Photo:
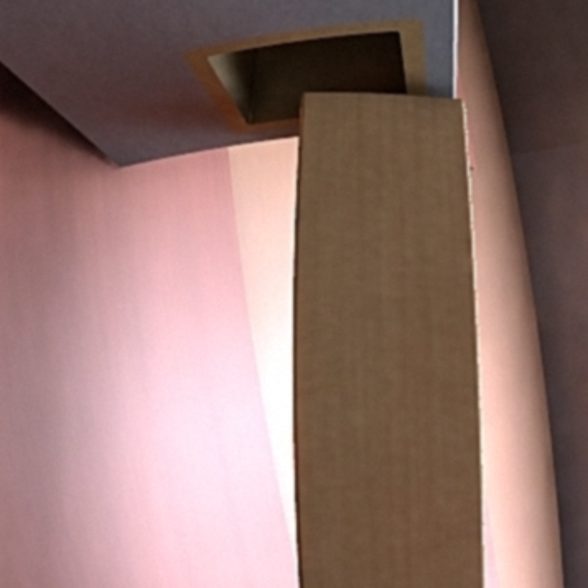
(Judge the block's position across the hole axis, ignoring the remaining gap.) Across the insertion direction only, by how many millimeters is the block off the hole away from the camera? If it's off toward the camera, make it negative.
+16 mm
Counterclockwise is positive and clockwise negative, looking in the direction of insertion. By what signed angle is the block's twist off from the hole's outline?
-12°
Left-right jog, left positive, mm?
16 mm
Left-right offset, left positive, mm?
-16 mm
